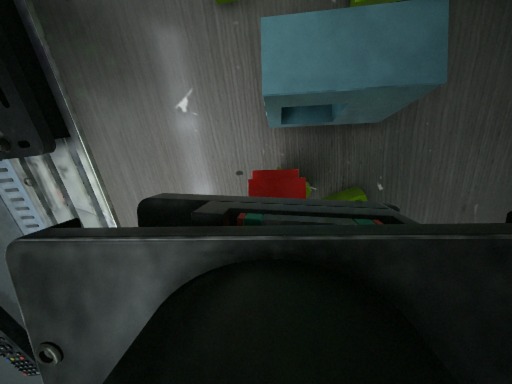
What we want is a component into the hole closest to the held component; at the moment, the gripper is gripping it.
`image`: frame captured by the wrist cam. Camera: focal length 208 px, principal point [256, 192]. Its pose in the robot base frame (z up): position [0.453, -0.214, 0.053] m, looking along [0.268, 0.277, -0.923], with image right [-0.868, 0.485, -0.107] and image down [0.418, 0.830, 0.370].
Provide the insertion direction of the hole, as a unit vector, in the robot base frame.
[-0.41, -0.85, -0.32]
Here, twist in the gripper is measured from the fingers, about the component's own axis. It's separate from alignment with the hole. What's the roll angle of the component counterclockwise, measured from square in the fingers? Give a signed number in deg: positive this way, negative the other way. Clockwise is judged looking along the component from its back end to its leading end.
-8
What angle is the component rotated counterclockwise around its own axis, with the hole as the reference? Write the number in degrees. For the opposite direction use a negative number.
-9
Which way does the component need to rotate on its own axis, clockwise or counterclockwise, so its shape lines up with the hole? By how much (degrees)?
Counterclockwise, 9°
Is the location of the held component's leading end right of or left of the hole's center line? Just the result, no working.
Left
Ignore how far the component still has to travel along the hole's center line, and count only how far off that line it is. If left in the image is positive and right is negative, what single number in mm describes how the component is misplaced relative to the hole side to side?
+22.5 mm
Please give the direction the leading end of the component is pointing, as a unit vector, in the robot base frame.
[-0.40, -0.86, -0.32]
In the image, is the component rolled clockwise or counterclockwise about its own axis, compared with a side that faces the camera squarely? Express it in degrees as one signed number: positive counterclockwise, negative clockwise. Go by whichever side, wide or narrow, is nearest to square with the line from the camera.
-7
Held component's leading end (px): [273, 170]
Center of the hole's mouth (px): [309, 115]
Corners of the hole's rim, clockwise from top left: [281, 107], [348, 103], [332, 121], [281, 124]
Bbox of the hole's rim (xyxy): [281, 103, 348, 124]
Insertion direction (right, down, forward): [-0.02, -1.00, -0.05]
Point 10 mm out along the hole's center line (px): [310, 132]
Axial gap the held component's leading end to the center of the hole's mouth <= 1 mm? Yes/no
No
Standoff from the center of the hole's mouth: 32.7 mm
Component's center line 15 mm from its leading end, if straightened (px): [273, 194]
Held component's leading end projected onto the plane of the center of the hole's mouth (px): [272, 117]
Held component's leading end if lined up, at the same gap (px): [310, 169]
